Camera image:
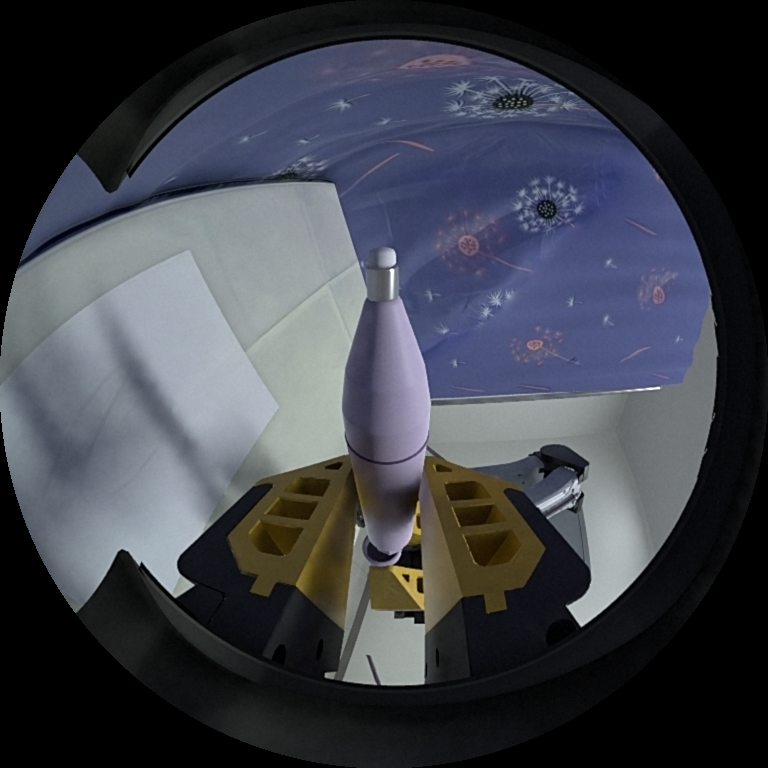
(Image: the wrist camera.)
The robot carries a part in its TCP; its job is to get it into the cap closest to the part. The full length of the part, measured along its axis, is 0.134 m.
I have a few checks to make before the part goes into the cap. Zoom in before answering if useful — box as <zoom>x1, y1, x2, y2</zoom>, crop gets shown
<zoom>340, 480, 440, 580</zoom>
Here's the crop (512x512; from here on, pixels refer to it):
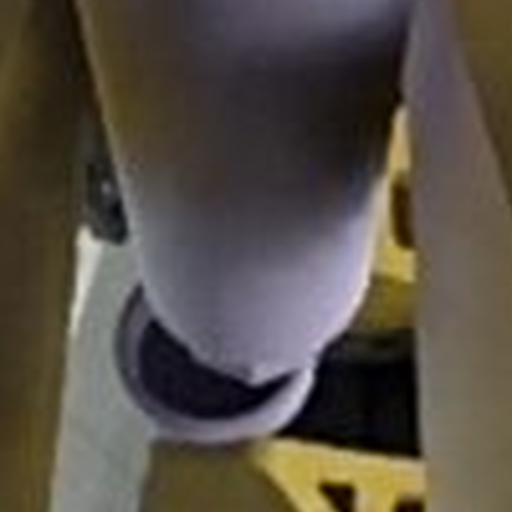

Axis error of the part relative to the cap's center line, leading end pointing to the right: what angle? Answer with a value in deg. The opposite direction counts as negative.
-0.2

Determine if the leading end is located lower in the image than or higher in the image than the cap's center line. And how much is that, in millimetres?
2.6 mm higher

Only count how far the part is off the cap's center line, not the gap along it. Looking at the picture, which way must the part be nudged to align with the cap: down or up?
Down

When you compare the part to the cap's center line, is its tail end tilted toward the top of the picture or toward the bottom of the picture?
up

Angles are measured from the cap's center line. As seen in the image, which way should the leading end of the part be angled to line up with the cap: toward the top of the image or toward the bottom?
top
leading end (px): (256, 309)
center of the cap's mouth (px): (212, 340)
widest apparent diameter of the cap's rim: 174 px
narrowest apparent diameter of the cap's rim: 159 px
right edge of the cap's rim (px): (300, 338)
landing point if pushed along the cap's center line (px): (256, 317)
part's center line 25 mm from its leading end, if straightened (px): (253, 245)
